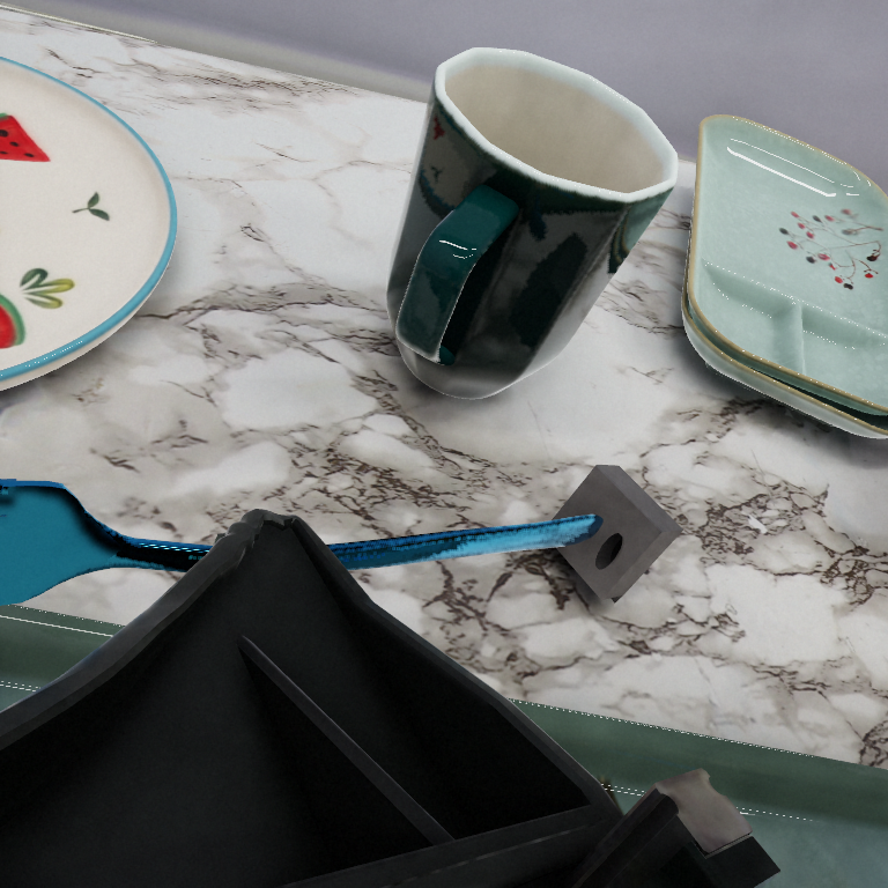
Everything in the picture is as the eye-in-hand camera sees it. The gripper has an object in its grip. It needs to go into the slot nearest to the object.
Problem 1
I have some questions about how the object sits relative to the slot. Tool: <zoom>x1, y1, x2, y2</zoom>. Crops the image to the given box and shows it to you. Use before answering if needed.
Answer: <zoom>540, 470, 700, 630</zoom>
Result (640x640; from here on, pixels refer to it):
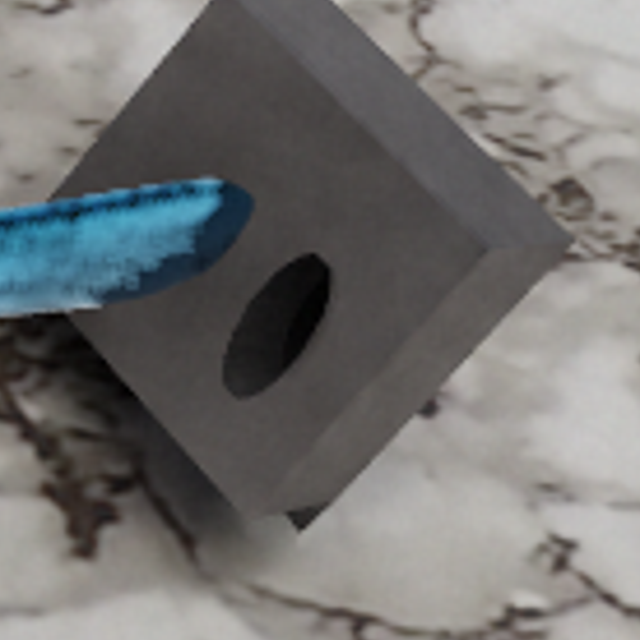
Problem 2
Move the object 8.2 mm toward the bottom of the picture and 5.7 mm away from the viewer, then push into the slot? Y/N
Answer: Yes. It's already straight, so go ahead.
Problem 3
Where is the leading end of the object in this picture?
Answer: (234, 230)
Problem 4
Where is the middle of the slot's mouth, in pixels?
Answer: (276, 326)
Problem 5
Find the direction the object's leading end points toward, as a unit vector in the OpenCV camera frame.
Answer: [0.64, 0.03, 0.76]
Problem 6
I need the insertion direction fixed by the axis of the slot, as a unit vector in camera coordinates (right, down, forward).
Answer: [0.65, 0.04, 0.76]
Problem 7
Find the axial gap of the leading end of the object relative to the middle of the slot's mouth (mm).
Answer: 15.0
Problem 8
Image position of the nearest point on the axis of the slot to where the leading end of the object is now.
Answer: (186, 339)
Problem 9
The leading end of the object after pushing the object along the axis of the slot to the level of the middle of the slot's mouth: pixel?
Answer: (322, 223)
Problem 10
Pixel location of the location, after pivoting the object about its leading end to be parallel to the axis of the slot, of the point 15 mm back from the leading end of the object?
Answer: (137, 239)
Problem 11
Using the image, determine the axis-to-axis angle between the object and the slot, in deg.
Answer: 1
